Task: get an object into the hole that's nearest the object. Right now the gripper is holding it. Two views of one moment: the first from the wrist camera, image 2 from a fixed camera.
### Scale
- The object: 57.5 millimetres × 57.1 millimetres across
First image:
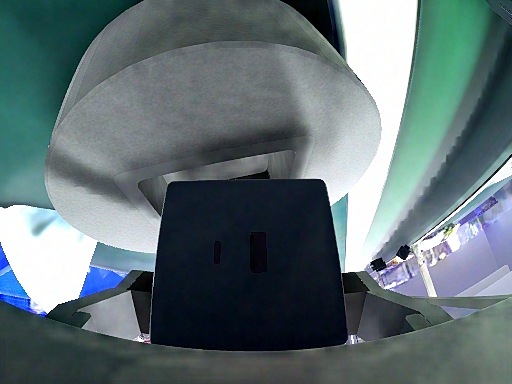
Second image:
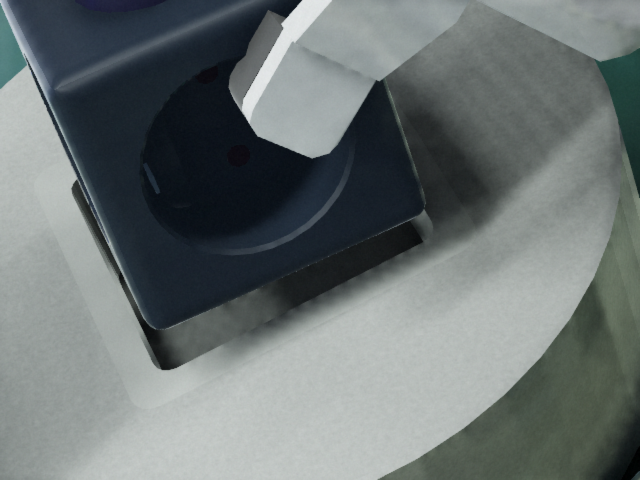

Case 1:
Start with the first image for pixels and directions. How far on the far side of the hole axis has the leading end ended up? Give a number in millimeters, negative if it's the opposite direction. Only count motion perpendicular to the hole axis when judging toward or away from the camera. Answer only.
0
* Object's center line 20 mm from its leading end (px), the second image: [221, 128]
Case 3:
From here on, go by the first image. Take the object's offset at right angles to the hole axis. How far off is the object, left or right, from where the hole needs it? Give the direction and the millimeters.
9 mm right
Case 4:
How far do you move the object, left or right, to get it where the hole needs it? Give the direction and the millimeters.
9 mm left
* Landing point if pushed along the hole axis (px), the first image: [243, 196]
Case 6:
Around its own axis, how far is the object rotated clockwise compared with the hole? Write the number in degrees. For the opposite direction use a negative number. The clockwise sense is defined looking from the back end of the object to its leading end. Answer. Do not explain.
0.1
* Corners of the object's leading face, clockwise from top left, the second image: [94, 202], [337, 94], [427, 219], [160, 339]
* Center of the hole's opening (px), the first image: [223, 201]
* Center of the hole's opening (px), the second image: [246, 206]
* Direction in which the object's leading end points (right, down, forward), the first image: [-0.03, -0.85, 0.52]
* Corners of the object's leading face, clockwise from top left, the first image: [169, 177], [322, 174], [298, 233], [197, 235]
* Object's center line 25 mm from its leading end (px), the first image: [248, 267]
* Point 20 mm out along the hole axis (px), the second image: [216, 140]
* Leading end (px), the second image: [253, 210]
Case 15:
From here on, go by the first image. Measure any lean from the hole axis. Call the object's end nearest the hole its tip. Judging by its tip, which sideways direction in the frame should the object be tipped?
Left
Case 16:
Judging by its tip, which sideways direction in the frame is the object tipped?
Right
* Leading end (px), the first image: [247, 211]
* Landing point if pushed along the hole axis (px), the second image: [265, 235]
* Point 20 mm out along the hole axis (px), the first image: [232, 243]
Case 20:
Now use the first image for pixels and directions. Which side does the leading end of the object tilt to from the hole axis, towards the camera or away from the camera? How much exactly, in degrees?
4.2 deg away
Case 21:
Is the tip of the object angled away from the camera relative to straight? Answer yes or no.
yes
